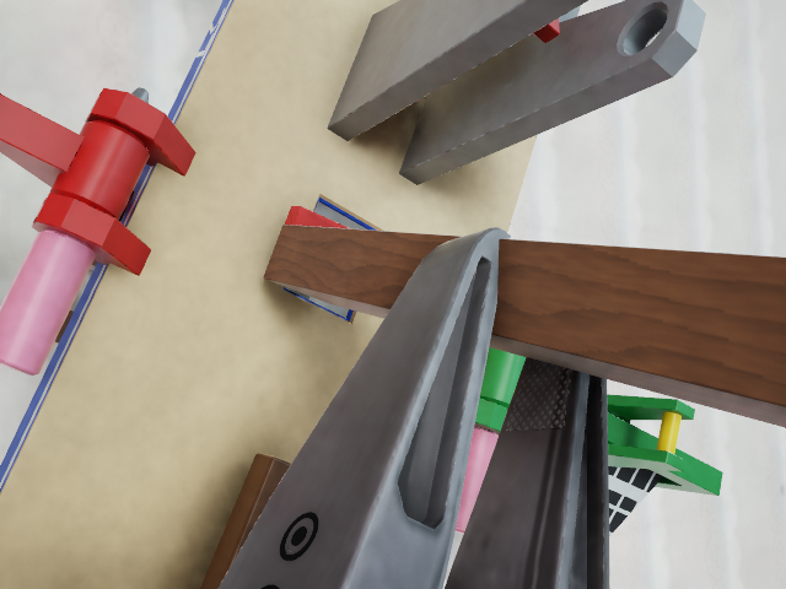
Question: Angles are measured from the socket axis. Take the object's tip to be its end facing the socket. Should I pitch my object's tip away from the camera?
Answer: No.
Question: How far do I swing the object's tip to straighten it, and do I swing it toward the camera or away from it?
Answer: 5°, toward the camera
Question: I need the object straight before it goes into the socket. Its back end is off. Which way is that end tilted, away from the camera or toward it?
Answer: Toward the camera.
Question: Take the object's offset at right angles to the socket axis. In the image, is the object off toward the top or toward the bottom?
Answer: Top
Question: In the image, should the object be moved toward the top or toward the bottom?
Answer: Bottom
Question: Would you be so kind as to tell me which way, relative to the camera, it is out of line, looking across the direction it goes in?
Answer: Toward the camera
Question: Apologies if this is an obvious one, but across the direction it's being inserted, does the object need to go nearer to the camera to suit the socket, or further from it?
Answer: further
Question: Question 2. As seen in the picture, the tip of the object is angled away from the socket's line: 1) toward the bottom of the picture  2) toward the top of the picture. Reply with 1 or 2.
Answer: 2
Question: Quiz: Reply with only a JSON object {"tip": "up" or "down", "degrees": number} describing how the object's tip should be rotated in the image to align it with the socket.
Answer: {"tip": "down", "degrees": 10}
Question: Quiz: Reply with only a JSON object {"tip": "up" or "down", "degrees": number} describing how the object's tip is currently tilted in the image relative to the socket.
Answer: {"tip": "up", "degrees": 10}
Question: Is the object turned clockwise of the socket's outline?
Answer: No.
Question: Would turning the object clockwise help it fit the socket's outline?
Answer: Yes.
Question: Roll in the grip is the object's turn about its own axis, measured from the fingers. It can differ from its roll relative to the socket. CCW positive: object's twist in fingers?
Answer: +12°
